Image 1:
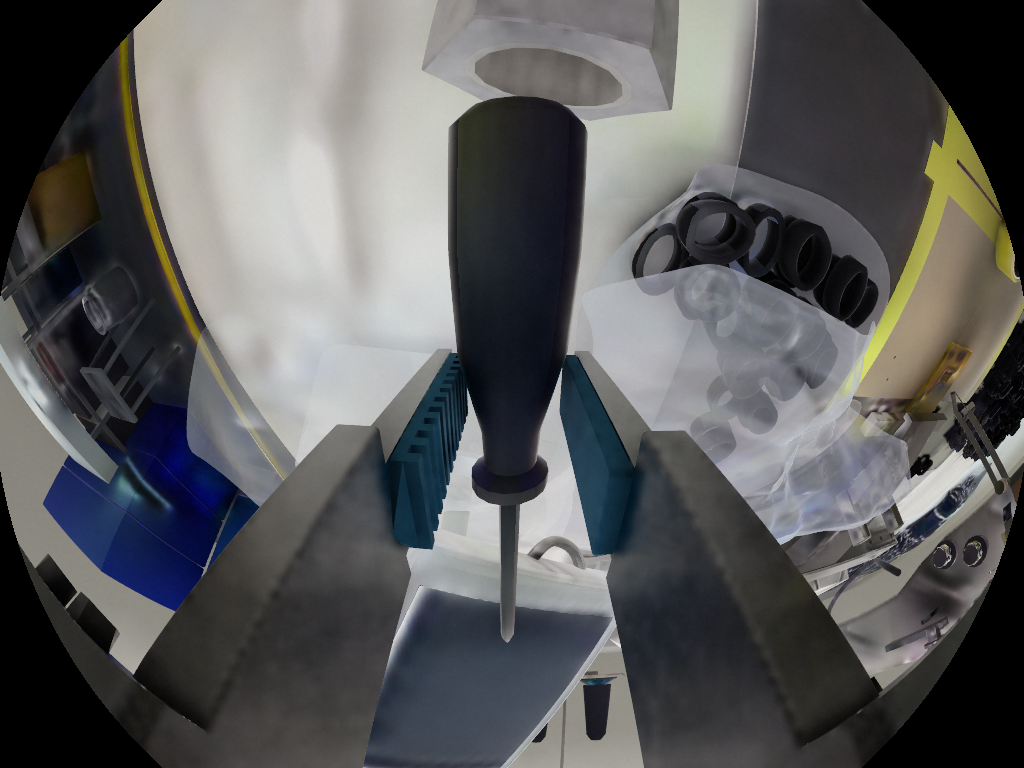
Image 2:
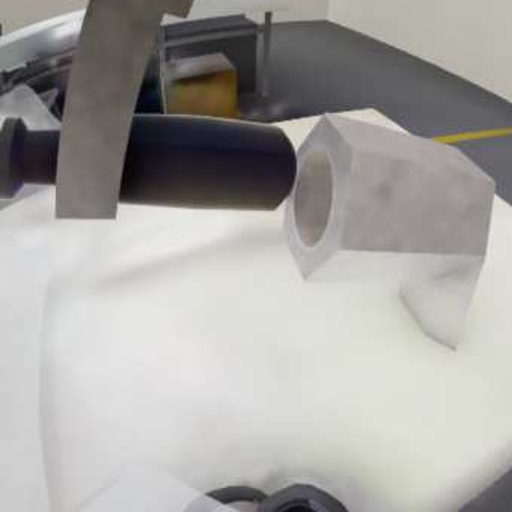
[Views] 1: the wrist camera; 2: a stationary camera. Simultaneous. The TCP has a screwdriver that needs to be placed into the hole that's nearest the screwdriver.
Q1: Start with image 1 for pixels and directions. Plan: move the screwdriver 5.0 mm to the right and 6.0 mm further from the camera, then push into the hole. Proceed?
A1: Not yet. Tilt the screwdriver's rear end 7° to the left, pivoting on its leading end. Then make that move, and slide it straight in.
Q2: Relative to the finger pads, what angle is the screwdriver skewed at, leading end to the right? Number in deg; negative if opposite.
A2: 0
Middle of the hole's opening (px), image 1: (549, 80)
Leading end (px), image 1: (521, 111)
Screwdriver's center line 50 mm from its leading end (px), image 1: (516, 339)
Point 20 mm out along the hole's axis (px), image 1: (537, 158)
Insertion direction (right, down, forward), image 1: [0.13, -0.90, -0.42]
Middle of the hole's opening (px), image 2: (311, 196)
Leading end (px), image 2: (283, 170)
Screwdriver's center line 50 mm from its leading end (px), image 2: (132, 160)
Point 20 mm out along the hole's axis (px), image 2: (256, 191)
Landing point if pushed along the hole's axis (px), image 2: (312, 174)
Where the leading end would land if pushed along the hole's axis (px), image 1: (528, 66)
